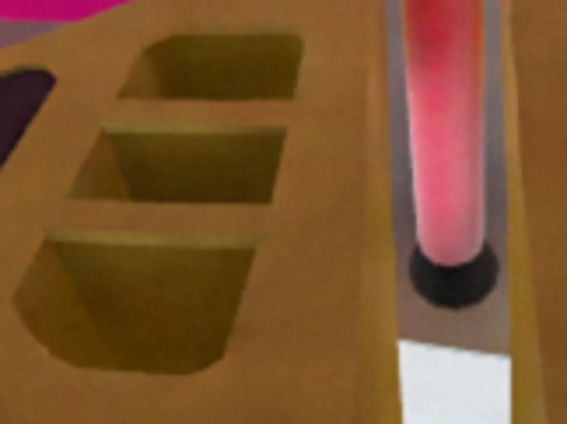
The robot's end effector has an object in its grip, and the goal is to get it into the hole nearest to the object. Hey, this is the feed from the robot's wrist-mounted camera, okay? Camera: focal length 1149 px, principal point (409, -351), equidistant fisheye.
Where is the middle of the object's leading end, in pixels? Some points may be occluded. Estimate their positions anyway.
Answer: (451, 239)
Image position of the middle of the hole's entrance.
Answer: (453, 269)
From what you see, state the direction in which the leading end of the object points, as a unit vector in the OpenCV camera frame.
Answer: [0.05, 0.88, 0.47]
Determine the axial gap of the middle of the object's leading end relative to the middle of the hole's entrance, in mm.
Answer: 2.4 mm
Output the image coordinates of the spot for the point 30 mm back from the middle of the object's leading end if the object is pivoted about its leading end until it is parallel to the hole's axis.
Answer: (446, 53)
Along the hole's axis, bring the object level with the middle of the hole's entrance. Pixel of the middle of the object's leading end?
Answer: (451, 251)
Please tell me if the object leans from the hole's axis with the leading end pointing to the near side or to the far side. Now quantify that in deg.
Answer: Far side, 1°
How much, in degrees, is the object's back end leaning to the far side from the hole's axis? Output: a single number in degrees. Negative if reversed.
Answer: -1
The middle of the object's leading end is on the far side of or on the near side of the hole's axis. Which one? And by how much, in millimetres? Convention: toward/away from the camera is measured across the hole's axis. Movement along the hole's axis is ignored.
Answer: Far side, 2.4 mm
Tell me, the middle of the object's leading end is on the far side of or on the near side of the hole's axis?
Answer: Far side
